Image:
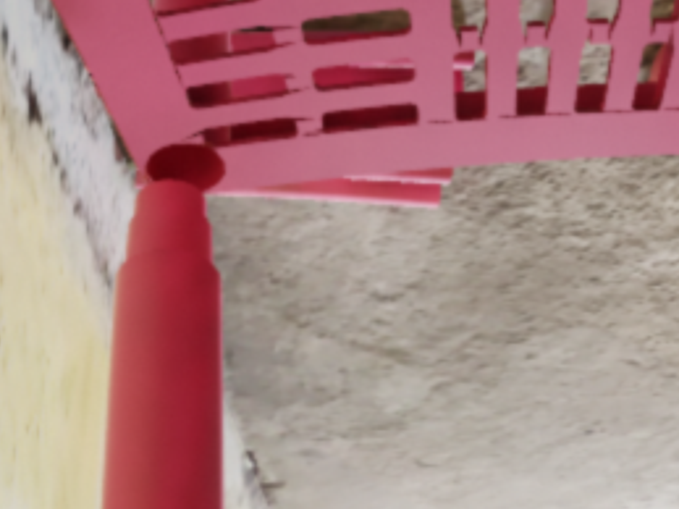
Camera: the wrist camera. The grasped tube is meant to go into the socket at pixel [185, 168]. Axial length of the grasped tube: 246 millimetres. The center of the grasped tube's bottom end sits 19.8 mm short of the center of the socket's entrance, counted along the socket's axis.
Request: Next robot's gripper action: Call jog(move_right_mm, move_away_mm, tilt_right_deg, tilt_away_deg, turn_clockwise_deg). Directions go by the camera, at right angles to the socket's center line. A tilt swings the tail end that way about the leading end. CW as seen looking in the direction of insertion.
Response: jog(3.6, 9.5, -1, 5, 0)
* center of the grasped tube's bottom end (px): (170, 204)
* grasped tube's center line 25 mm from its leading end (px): (168, 284)
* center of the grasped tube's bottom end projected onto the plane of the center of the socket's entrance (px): (173, 145)
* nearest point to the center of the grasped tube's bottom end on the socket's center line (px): (183, 227)
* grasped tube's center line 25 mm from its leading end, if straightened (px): (166, 289)
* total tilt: 5°
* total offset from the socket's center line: 10.1 mm
